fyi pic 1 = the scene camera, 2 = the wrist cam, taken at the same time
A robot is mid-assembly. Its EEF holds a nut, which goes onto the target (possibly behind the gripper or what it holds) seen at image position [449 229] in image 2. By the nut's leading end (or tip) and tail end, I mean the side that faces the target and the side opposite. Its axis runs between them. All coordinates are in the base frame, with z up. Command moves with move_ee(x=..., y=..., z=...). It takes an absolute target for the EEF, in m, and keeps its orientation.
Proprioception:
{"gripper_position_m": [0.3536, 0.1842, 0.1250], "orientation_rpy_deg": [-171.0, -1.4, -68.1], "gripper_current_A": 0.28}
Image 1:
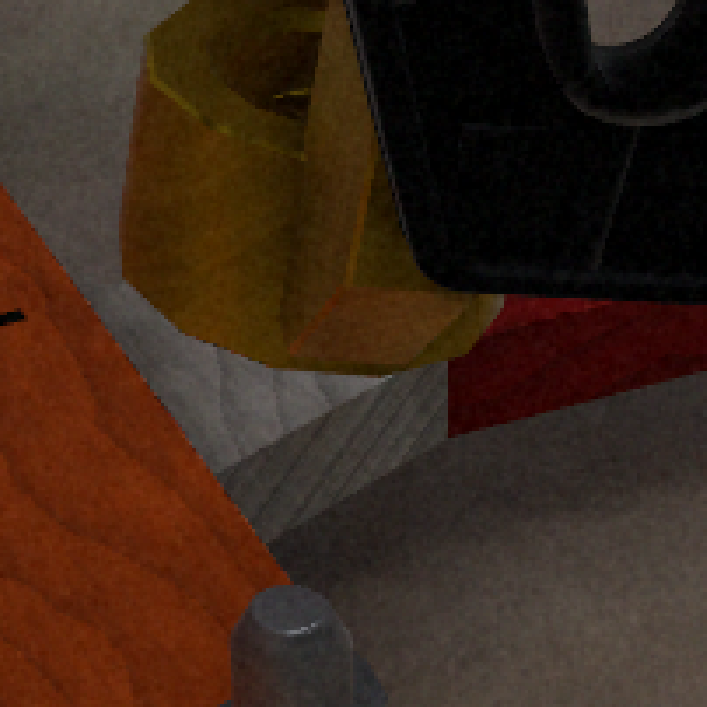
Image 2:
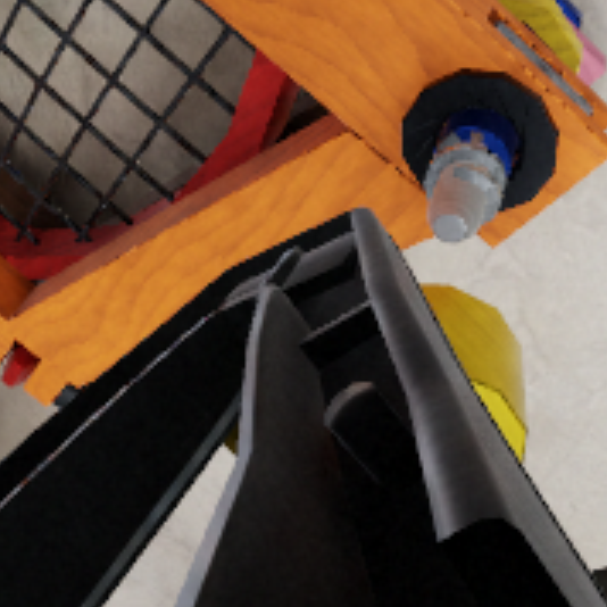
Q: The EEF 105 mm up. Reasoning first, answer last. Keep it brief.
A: Now at [0.3536, 0.1842, 0.1250]
Move by [0.0000, 0.0000, 0.1050]
x: 0.3536 + 0.0000 = 0.3536
y: 0.1842 + 0.0000 = 0.1842
z: 0.1250 + 0.1050 = 0.2300
=> move_ee(x=0.3536, y=0.1842, z=0.2300)
